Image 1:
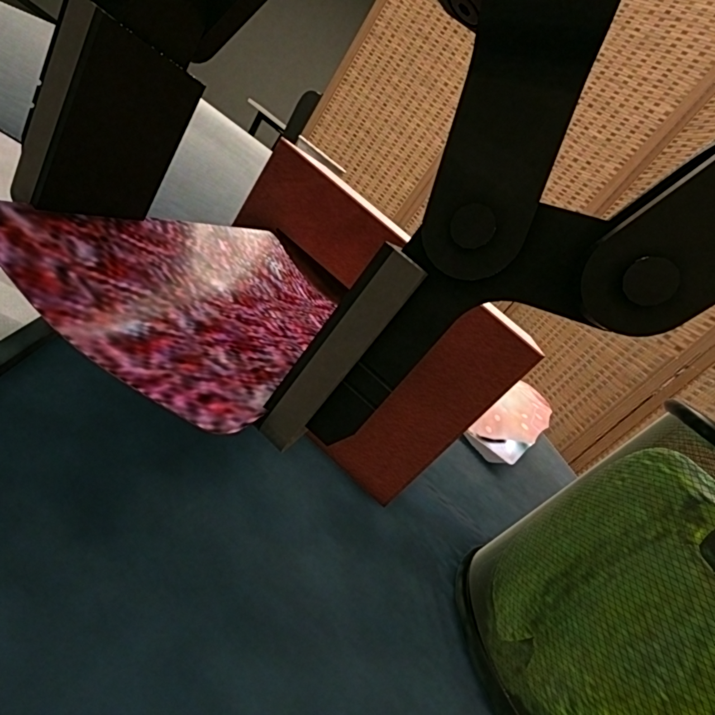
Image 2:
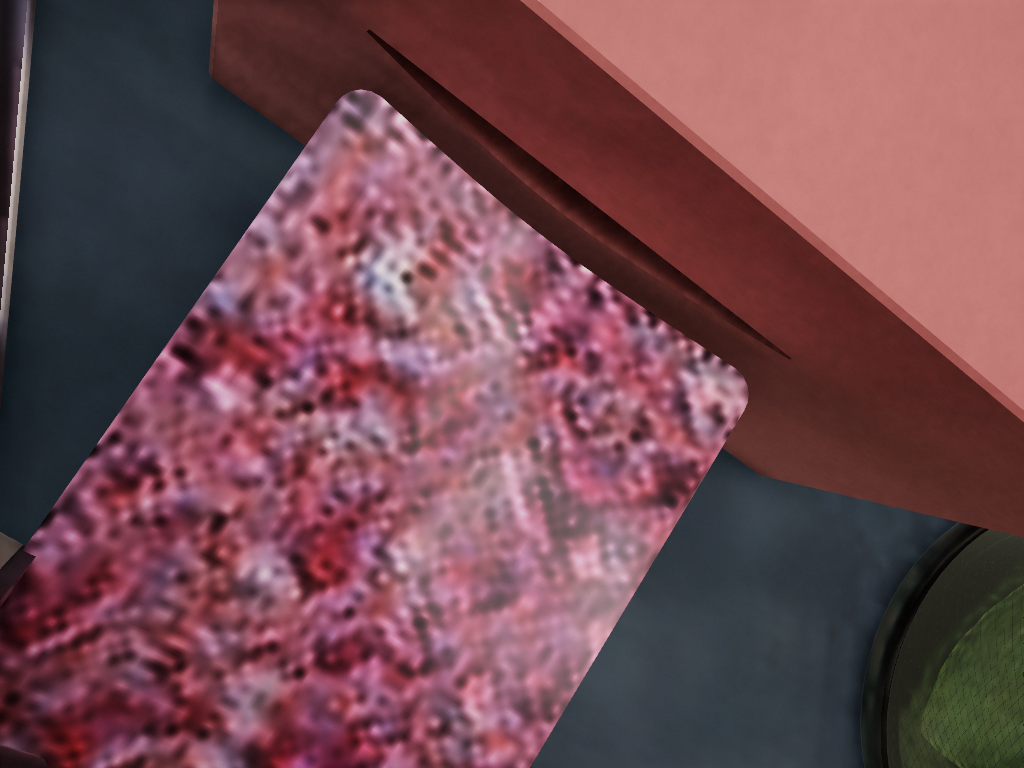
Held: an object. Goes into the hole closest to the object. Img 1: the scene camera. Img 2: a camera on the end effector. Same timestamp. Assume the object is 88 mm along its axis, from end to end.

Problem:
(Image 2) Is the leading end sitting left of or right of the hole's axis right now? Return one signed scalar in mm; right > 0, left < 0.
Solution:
0.0
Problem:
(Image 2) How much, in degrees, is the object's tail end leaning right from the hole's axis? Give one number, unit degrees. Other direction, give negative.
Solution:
0
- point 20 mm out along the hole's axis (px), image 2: (485, 365)
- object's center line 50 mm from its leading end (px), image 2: (306, 638)
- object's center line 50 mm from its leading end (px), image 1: (237, 301)
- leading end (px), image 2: (563, 242)
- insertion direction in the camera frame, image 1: [0.31, -0.21, 0.93]
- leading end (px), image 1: (324, 288)
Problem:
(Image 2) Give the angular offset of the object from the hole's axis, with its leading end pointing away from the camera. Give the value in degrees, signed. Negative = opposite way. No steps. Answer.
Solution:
-2
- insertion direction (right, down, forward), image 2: [0.53, -0.84, 0.14]
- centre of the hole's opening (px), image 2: (582, 212)
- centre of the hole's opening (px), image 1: (328, 287)
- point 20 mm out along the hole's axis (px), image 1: (304, 289)
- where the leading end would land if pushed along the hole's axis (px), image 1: (328, 288)
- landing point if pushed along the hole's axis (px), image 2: (581, 213)
